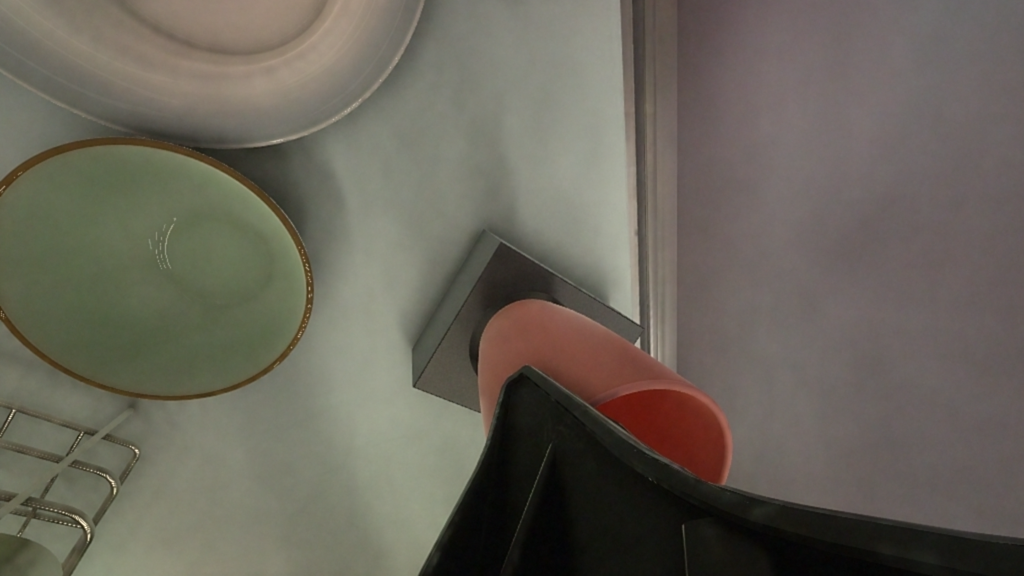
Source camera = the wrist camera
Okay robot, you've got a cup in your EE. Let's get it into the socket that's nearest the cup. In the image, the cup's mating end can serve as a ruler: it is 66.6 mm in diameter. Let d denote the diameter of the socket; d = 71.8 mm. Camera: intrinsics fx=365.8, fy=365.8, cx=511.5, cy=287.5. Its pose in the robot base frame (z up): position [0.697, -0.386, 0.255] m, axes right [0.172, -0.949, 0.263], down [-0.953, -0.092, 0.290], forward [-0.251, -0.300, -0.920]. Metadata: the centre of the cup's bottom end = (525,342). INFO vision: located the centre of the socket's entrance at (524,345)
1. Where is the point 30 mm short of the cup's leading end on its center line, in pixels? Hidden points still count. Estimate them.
(543,369)

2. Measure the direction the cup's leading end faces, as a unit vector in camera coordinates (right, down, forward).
[-0.26, -0.30, 0.92]

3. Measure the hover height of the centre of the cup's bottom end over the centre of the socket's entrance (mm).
20.8 mm

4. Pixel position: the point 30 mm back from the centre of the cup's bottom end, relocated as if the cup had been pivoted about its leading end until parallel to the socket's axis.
(543,368)

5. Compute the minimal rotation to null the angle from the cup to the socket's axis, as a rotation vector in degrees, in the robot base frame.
[0, 1, 0]

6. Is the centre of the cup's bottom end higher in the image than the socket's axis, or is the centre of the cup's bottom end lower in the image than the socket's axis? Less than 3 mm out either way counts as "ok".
Higher

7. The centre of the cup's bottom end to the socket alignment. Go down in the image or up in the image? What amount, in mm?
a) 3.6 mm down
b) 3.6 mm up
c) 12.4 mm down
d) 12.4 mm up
c

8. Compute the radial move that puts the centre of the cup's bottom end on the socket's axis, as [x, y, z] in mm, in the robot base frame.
[-11.1, -8.1, 0.0]

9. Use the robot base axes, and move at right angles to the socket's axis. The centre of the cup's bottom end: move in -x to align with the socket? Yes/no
Yes

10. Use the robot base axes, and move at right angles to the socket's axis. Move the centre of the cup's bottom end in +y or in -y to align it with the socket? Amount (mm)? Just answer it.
-y, 8.1 mm

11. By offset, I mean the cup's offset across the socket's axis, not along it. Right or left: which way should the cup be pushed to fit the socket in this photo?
It should be pushed to the right.

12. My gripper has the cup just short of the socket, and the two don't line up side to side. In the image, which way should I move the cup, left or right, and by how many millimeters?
Right, 6.0 mm
